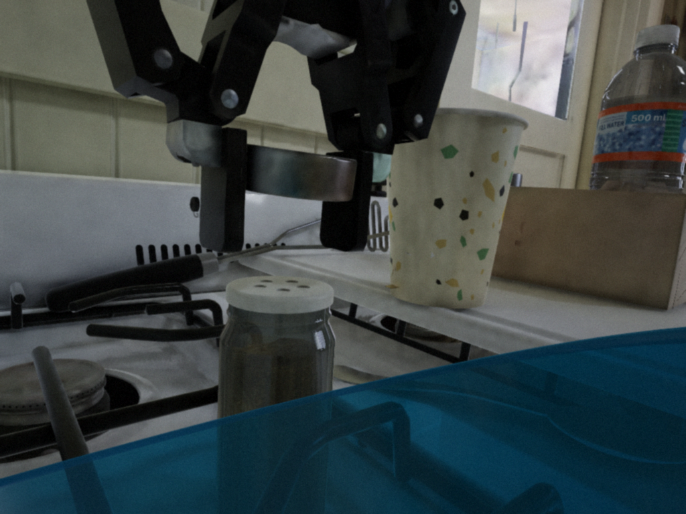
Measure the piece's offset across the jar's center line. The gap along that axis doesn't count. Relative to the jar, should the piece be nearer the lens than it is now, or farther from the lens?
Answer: Farther
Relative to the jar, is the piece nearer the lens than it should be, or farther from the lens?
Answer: Nearer
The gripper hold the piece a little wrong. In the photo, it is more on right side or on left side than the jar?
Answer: Right side
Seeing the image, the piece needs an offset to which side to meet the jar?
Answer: The left
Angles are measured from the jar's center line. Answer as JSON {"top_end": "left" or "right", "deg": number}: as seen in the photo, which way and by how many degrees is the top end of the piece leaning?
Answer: {"top_end": "right", "deg": 4}
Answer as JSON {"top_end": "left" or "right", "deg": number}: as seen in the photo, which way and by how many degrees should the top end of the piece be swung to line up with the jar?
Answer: {"top_end": "left", "deg": 4}
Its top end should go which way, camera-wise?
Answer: Away from the camera.
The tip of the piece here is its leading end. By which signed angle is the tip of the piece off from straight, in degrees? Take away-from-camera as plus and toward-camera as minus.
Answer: +6°
